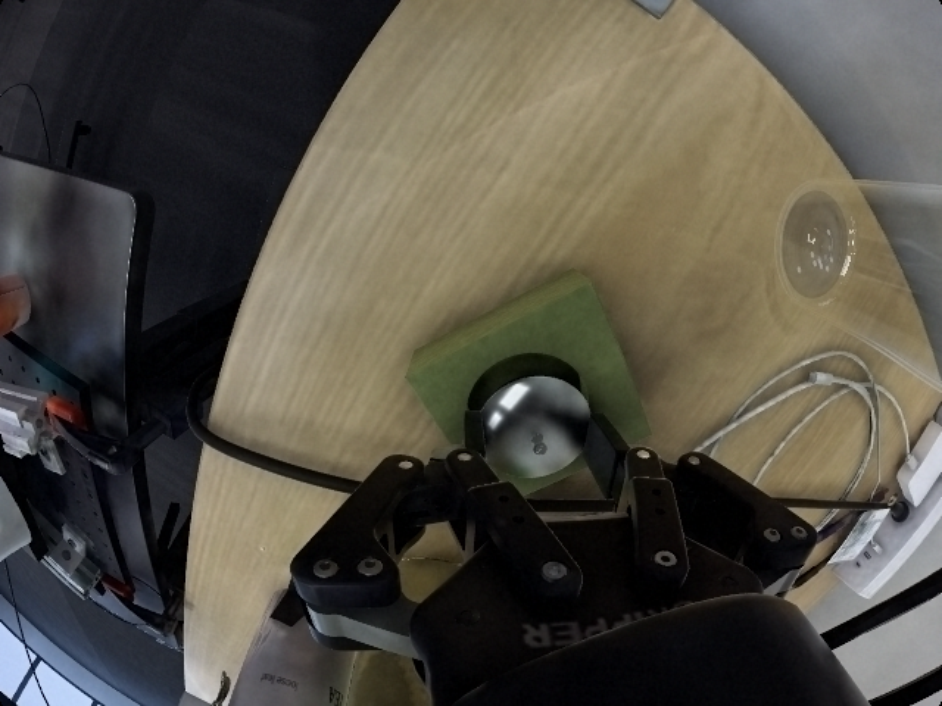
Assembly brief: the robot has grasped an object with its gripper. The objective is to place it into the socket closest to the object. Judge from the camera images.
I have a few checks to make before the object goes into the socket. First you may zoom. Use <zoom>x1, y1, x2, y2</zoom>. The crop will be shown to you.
<zoom>400, 300, 610, 510</zoom>
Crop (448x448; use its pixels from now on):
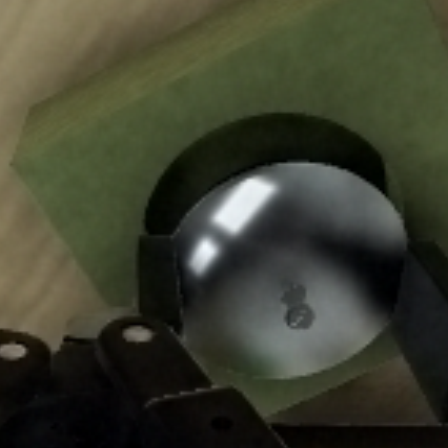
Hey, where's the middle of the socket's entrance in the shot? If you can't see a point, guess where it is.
[275, 236]
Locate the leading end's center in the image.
[282, 259]
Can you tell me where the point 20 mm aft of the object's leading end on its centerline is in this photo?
[298, 311]
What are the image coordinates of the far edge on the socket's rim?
[302, 337]
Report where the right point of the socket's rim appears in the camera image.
[402, 199]
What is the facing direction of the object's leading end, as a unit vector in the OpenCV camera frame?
[-0.02, -0.34, 0.94]
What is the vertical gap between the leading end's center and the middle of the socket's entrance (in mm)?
2.0 mm
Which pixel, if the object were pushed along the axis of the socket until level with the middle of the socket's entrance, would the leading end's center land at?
[280, 255]
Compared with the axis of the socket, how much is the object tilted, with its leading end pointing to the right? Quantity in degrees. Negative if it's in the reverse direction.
-1
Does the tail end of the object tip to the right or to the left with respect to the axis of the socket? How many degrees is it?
Right, 1°
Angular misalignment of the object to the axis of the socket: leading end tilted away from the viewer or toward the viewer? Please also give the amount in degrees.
Away, 1°
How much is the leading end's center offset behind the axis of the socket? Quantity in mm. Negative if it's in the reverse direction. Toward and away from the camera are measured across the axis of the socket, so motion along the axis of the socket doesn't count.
+4.8
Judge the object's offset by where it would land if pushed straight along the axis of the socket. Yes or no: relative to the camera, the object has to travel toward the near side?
Yes
